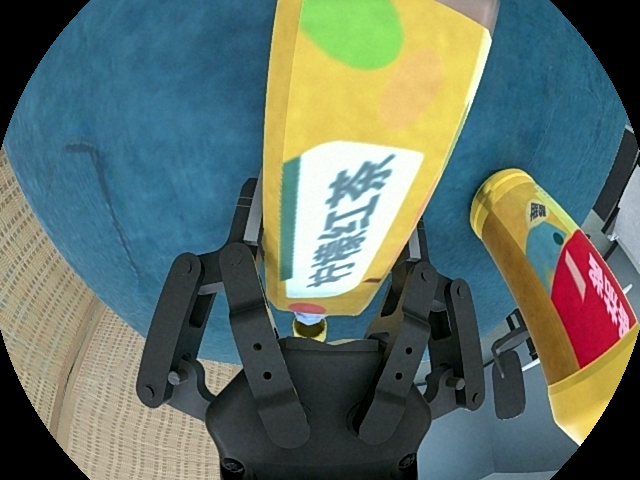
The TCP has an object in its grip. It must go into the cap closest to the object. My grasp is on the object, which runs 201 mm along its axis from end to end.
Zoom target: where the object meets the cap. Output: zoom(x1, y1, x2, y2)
zoom(260, 250, 390, 380)
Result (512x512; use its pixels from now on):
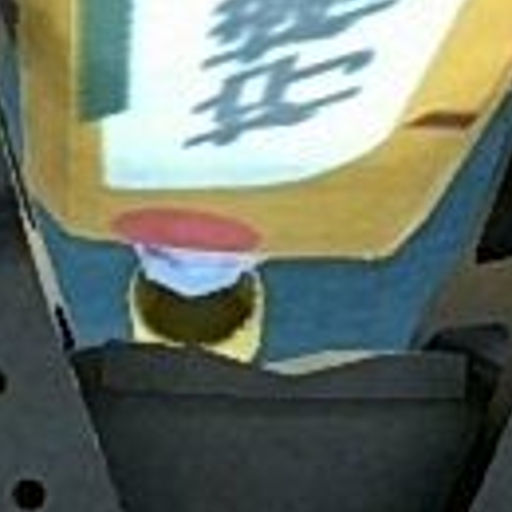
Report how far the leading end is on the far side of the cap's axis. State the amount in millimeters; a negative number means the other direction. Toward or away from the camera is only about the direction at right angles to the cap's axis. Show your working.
Leading end at (192, 242), cap at (195, 292)
Gap along the axis ≈ 21.3 mm
Pushed straight in, it lands at (196, 289)
Its miss has a component of 2.4 px away from the camera
Scale that way ≈ 4.06 px/mm
Offset = 2.4 / 4.06 = 0.6 mm
Answer: 0.6
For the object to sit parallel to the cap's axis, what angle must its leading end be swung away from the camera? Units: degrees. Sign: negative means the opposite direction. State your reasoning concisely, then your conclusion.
Leading end at (192, 242)
50 mm back along its center line: (229, 94)
If it were straight, that would be at (180, 82)
The difference has a component of 13.7 px toward the camera
At about 5.06 px/mm, that's 13.7 / 5.06 = 2.7 mm
Its rear end leans asin(2.7 / 50) = 3° that way, so its leading end points away from the camera
Answer: -3
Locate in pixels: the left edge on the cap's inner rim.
(136, 296)
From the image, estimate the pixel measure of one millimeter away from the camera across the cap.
4.1
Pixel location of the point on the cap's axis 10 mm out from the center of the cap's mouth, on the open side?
(193, 271)
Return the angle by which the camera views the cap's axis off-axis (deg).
26°
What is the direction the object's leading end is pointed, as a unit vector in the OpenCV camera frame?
[-0.15, 0.70, 0.70]
